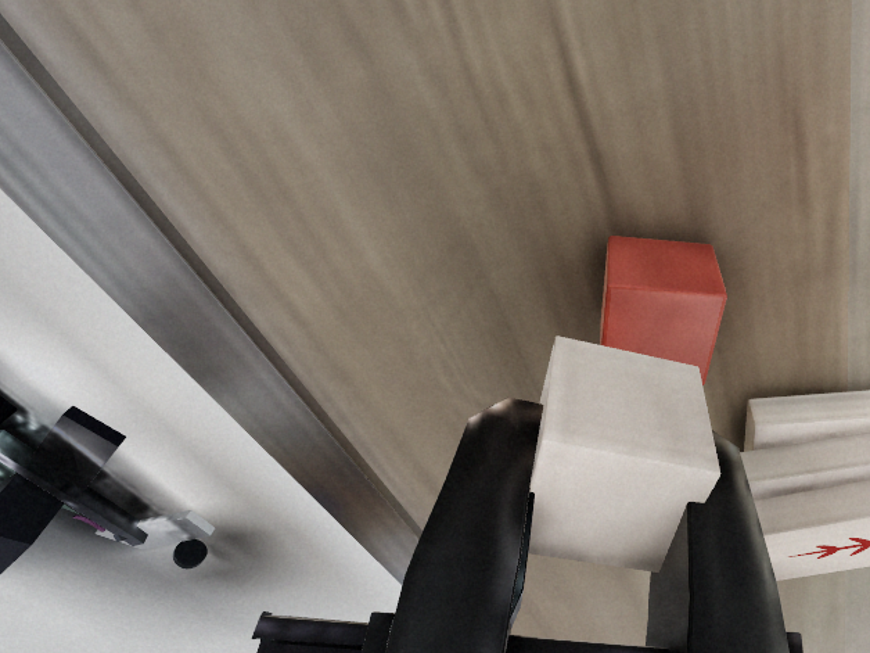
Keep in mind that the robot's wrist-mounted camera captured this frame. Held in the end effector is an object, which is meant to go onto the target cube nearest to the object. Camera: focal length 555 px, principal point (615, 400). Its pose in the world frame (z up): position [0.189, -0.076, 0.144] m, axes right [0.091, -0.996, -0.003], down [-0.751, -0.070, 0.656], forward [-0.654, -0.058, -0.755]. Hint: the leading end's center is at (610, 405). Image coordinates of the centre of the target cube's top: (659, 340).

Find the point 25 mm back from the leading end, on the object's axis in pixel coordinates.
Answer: (610, 499)
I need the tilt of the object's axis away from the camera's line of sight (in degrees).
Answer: 40°
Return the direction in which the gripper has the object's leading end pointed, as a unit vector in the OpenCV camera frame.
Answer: [-0.01, -0.64, 0.77]
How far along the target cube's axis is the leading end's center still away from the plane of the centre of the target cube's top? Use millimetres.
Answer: 30.0 mm
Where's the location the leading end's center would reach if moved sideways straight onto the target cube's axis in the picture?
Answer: (667, 421)
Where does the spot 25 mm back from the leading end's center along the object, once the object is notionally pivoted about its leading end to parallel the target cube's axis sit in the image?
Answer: (608, 501)
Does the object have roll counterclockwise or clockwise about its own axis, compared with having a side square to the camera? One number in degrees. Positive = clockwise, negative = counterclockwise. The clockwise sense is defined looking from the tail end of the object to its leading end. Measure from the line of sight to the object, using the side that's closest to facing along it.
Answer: 15
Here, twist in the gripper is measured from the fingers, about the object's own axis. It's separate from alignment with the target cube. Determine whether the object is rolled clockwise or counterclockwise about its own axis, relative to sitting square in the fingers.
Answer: Clockwise
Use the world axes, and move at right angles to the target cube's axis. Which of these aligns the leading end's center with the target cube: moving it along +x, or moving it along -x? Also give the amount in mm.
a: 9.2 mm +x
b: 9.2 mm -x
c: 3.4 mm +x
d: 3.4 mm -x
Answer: d
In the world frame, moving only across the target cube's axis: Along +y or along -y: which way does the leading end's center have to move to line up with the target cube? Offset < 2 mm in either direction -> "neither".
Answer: -y
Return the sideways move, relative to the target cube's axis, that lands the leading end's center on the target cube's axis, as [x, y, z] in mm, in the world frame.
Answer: [-3.4, -12.5, 0.0]
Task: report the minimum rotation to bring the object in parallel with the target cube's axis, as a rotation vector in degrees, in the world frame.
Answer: [-1, -1, 0]
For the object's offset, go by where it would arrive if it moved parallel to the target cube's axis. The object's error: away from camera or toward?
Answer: Toward the camera.
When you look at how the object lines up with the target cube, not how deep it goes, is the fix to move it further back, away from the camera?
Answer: Yes
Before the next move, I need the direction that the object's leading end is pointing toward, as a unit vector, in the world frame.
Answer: [-0.02, 0.01, -1.00]
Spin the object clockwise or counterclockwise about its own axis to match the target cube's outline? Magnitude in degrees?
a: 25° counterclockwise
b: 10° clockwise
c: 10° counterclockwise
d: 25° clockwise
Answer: c
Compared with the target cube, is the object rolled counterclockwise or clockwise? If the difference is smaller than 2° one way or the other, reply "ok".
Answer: Clockwise
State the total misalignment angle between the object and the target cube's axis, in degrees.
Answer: 1°
